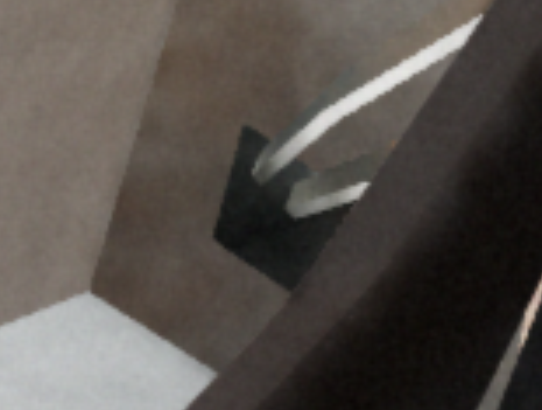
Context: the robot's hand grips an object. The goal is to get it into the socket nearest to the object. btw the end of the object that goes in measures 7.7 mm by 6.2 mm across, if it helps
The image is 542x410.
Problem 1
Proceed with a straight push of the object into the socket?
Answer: No. Tilt the object's back end 7 deg down in the image and 6 deg towards the camera, pivoting on its leading end. Twist it 15 deg counterclockwise, as seen from its back end. Shift the object 2.3 mm down in the image. Then push it straight in.
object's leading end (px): [278, 184]
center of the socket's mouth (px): [286, 219]
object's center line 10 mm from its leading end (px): [388, 118]
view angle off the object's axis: 53 deg
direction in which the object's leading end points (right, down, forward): [-0.72, 0.50, 0.48]
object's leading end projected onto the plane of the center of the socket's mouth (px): [264, 190]
